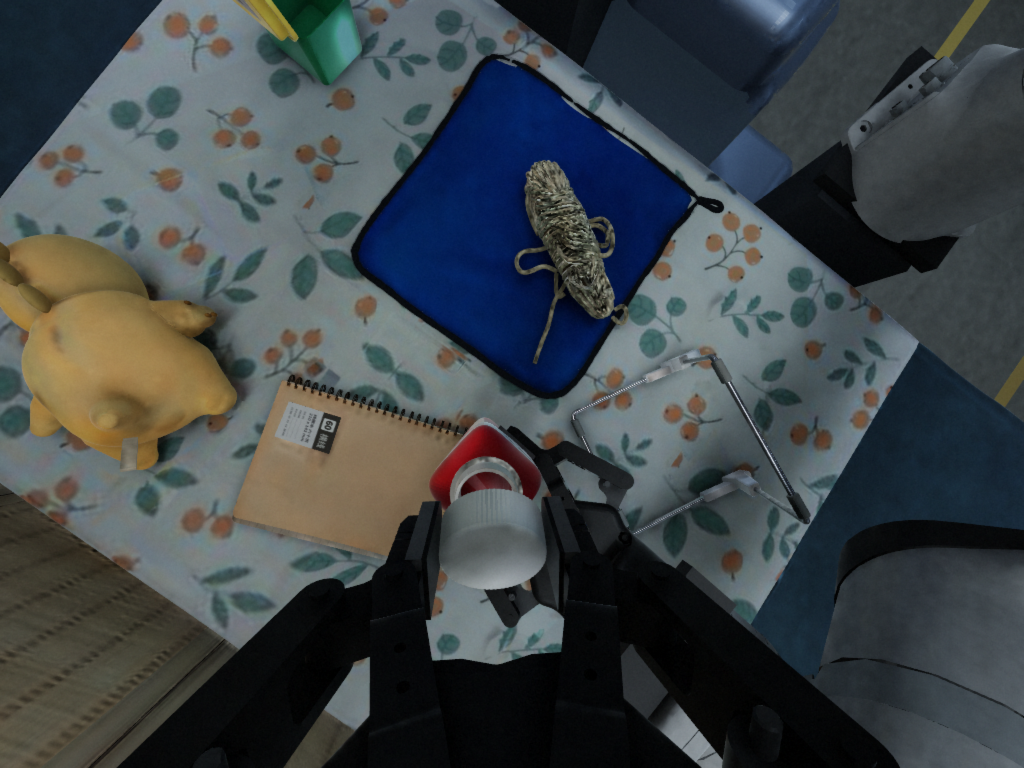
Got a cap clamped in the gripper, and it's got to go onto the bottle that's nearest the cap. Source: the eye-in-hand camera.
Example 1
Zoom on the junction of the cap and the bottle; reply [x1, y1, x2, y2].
[390, 420, 580, 610]
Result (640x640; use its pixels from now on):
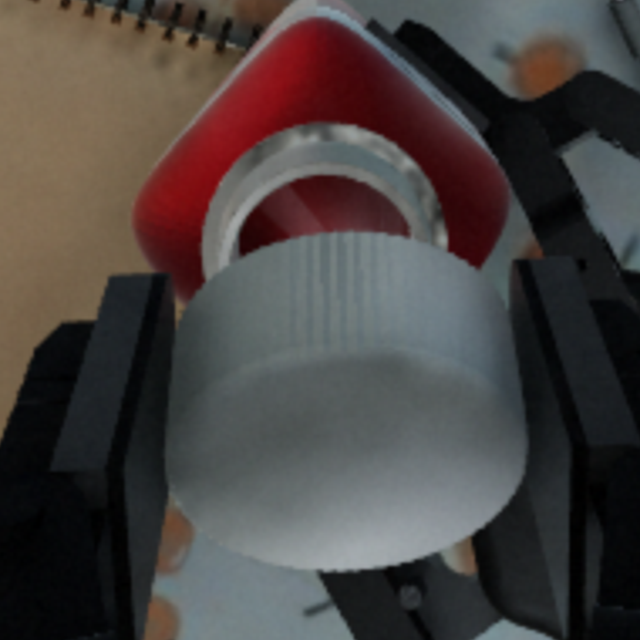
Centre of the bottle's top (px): (324, 270)
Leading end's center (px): (344, 348)
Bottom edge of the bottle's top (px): (324, 381)
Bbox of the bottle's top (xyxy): [217, 162, 432, 379]
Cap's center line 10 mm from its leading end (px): (346, 420)
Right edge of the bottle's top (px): (433, 269)
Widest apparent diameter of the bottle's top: 222 px
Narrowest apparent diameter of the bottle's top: 214 px
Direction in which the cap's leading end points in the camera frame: [-0.06, -0.54, 0.84]
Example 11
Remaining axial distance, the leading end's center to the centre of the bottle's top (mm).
Can't tell exactly when looking along the axis: roughly 38 to 61 mm. A look from the side would settle it.
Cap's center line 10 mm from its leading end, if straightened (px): (346, 374)
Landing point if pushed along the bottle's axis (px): (338, 259)
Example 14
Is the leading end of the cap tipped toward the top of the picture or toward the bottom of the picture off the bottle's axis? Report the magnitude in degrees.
Up, 35.1 degrees
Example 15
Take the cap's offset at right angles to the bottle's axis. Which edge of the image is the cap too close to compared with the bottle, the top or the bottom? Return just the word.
top
